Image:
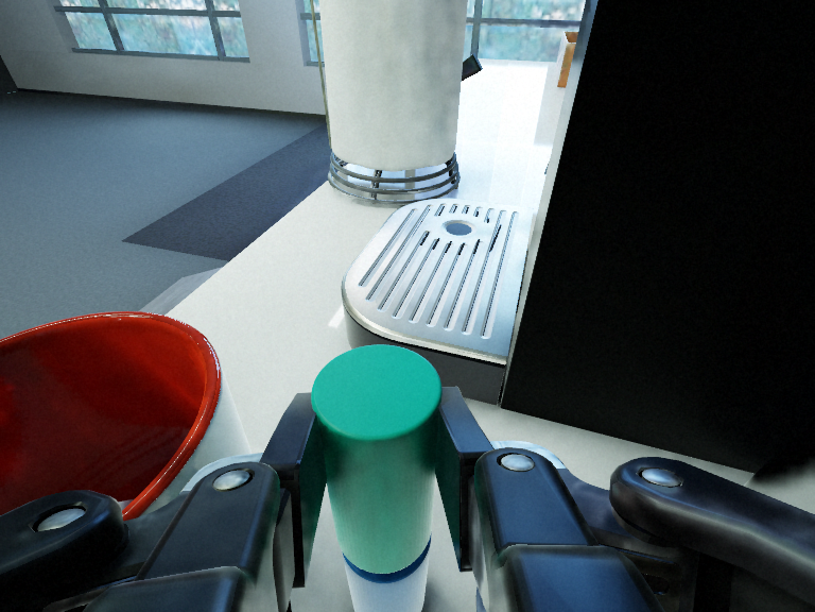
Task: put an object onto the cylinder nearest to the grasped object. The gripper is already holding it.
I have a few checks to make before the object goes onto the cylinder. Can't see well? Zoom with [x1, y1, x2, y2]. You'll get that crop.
[200, 292, 520, 612]
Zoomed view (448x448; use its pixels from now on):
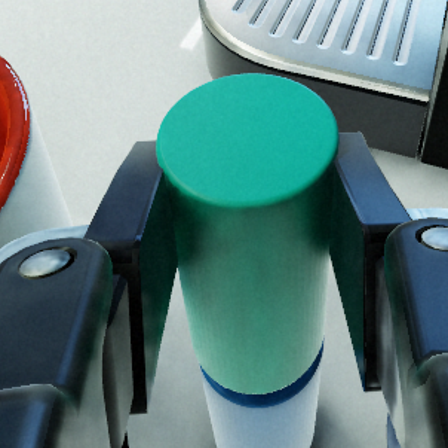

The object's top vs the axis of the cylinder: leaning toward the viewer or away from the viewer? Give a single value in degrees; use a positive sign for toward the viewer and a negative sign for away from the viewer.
-4.0

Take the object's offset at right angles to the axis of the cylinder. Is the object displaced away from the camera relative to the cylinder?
No

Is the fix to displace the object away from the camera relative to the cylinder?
Yes

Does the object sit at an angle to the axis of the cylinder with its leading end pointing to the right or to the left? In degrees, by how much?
left, 0.3 deg

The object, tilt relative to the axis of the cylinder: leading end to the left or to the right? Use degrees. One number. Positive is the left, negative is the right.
0.3

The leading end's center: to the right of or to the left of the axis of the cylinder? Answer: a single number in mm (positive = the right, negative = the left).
0

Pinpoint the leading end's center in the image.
(258, 321)

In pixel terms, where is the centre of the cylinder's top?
(260, 331)

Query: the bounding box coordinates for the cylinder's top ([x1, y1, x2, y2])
[195, 269, 324, 406]

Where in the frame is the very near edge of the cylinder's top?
(264, 406)

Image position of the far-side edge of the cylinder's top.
(256, 268)

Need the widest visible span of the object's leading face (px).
138 px

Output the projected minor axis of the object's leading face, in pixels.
131 px

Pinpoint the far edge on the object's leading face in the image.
(254, 260)

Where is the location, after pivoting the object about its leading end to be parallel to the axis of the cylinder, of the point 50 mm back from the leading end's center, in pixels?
(249, 184)

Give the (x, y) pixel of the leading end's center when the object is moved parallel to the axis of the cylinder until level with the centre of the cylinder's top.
(259, 335)
